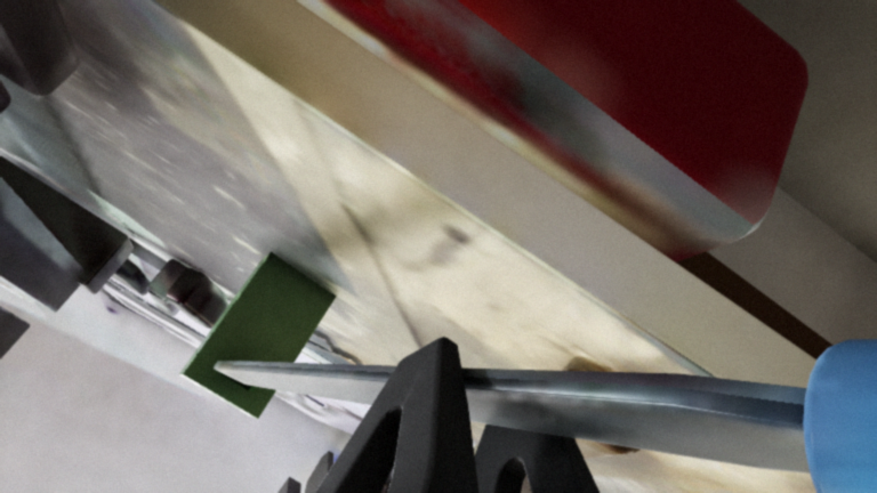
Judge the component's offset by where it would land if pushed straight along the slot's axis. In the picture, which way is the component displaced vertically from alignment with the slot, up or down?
Up

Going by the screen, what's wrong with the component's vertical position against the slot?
It's high

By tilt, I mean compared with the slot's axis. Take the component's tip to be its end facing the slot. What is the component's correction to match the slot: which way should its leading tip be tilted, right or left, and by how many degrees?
Right, 6 degrees

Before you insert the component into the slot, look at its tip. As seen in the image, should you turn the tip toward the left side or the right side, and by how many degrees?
The right side, 6 degrees

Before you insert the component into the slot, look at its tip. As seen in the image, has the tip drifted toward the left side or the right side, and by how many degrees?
The left side, 6 degrees

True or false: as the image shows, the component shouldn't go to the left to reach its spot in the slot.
True

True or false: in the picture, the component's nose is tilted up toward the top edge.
True

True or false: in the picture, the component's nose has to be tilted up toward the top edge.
False

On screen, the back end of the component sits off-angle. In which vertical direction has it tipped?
Down

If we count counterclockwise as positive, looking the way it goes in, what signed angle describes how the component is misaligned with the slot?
5°
